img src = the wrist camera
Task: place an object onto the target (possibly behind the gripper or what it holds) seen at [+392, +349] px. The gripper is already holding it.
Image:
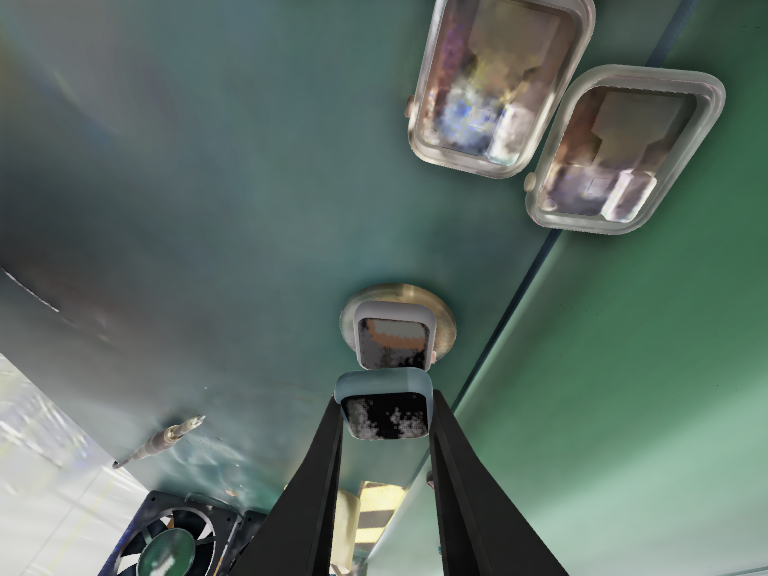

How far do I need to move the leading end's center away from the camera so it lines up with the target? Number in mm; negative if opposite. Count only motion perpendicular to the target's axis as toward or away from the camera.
-3.8
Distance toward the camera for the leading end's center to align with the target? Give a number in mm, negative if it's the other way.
3.8
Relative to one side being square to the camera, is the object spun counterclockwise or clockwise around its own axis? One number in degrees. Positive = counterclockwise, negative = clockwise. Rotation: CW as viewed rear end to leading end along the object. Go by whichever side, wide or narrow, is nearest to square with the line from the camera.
7
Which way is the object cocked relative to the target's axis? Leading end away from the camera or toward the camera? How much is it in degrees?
toward, 1°
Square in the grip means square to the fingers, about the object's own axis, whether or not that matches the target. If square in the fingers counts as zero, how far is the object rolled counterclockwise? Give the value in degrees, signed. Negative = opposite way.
10
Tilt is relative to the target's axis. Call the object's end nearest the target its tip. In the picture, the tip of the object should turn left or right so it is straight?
right
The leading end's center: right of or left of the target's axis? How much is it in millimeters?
right, 0.5 mm
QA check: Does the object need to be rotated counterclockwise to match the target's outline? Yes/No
No
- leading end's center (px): [387, 397]
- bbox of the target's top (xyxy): [355, 317, 432, 376]
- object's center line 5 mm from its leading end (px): [387, 409]
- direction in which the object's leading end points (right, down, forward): [0.00, -0.66, 0.75]
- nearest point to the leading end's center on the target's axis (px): [386, 392]
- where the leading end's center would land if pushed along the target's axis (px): [393, 354]
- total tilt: 8°
